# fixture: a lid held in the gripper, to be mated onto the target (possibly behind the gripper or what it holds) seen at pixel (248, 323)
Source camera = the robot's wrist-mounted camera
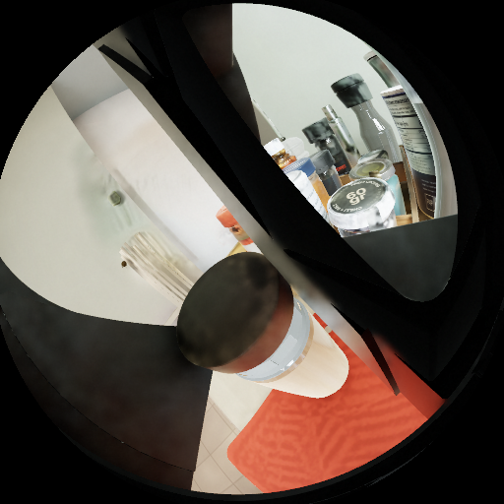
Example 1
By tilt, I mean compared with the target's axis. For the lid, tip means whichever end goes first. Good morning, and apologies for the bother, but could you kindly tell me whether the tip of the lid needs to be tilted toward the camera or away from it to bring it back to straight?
Toward
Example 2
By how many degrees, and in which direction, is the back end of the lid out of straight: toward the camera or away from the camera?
8°, toward the camera
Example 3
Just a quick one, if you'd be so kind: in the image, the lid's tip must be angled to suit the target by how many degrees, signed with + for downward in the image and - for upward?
+3°
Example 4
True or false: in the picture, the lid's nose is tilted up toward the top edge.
True
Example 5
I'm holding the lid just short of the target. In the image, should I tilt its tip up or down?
Down
